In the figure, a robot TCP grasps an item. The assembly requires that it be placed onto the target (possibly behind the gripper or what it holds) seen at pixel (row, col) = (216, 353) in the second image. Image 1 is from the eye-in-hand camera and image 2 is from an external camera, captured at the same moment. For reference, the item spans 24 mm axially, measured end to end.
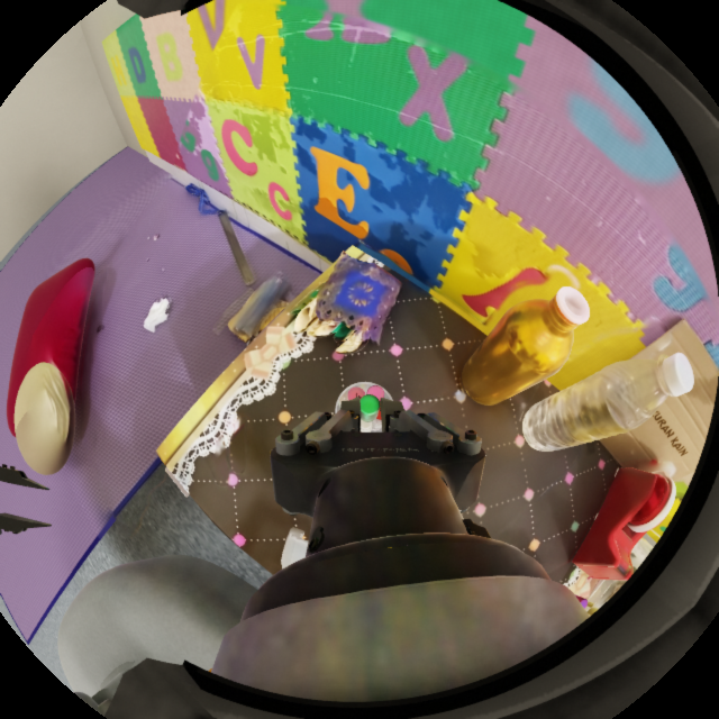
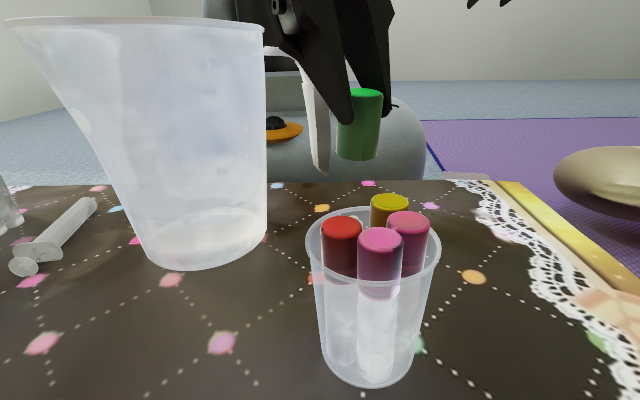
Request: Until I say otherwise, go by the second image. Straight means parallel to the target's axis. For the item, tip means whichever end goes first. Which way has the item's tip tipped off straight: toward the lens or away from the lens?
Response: Away from the lens, by 3°.
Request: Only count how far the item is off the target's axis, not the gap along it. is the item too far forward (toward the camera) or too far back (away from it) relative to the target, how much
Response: too far forward, 2 mm
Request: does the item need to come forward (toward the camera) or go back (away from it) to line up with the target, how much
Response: back, 2 mm
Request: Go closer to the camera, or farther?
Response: Farther.
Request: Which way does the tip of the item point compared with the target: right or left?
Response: Left
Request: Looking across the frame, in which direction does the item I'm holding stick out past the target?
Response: To the right.
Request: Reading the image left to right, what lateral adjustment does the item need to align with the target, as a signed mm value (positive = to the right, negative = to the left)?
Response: -1 mm
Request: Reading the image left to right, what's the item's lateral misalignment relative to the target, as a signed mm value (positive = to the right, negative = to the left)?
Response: +1 mm
